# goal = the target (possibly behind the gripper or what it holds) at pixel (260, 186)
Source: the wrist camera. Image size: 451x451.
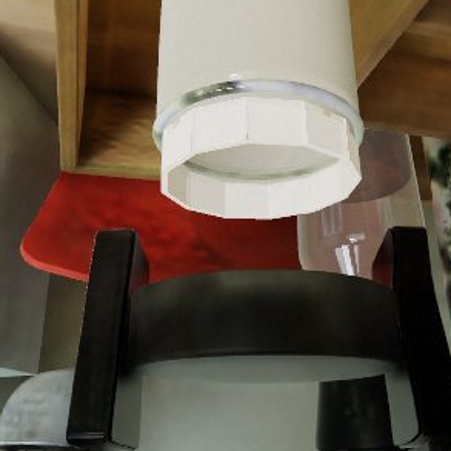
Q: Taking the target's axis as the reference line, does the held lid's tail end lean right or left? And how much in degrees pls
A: Left, 1°

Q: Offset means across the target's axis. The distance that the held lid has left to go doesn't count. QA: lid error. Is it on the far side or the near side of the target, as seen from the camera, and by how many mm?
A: Near side, 6.4 mm

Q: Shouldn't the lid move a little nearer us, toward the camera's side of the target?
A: No

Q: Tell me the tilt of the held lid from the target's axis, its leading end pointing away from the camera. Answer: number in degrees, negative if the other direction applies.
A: 0

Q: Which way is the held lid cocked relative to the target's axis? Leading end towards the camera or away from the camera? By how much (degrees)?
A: 0°

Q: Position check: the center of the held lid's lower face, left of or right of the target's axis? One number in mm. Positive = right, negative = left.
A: 0.1

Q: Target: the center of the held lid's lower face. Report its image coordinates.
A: (264, 300)

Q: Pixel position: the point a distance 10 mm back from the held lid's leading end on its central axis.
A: (265, 354)

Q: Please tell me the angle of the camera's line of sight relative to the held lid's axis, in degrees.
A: 78°

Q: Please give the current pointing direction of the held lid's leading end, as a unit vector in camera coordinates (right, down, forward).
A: [-0.02, -0.91, 0.41]

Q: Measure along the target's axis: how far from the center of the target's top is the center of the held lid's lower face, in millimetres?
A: 27.0 mm

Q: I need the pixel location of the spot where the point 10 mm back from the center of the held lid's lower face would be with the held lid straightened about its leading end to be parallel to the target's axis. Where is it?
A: (265, 354)

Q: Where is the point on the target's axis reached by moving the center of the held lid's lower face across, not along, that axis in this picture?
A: (264, 307)

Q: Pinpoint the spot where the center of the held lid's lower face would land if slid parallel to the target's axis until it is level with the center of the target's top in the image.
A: (260, 174)
